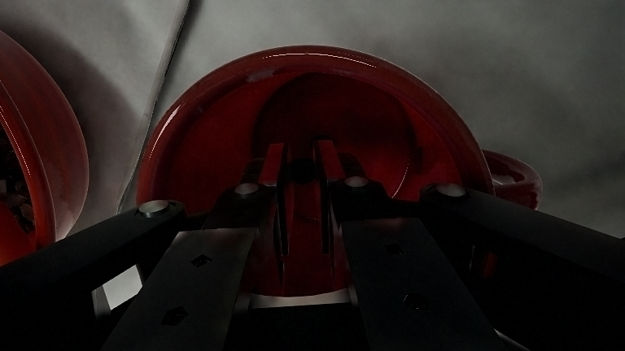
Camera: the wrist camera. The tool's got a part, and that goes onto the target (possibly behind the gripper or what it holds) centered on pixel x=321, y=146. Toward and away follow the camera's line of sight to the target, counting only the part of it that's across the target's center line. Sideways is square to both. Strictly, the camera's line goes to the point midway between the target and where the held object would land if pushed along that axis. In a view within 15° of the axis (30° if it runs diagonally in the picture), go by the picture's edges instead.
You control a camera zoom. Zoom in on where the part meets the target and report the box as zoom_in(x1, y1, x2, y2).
zoom_in(280, 100, 380, 200)
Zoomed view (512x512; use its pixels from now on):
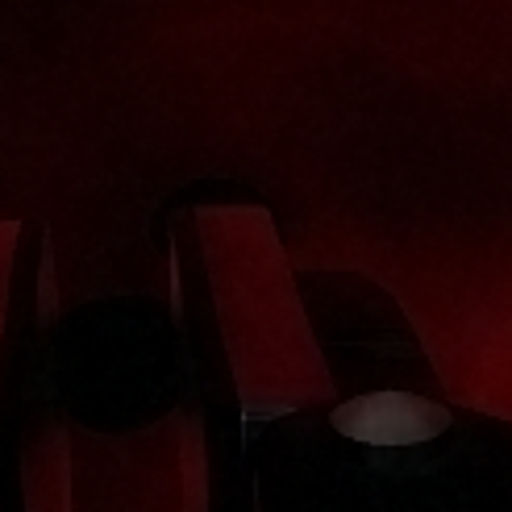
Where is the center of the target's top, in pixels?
(210, 236)
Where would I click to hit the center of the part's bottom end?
(123, 355)
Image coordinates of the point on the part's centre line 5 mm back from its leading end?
(117, 367)
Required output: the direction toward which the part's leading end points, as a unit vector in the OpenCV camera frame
[0.05, -0.18, 0.98]
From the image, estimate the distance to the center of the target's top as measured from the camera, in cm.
15.1 cm
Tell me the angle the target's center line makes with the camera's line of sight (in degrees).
16
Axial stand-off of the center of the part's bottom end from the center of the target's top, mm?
34.4 mm
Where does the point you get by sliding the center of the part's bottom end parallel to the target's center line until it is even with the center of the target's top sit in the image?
(185, 227)
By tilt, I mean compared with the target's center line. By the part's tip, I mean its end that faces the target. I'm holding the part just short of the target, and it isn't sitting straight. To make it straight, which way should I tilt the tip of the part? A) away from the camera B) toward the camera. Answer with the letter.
B
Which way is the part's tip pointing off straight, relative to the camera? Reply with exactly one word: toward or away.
away
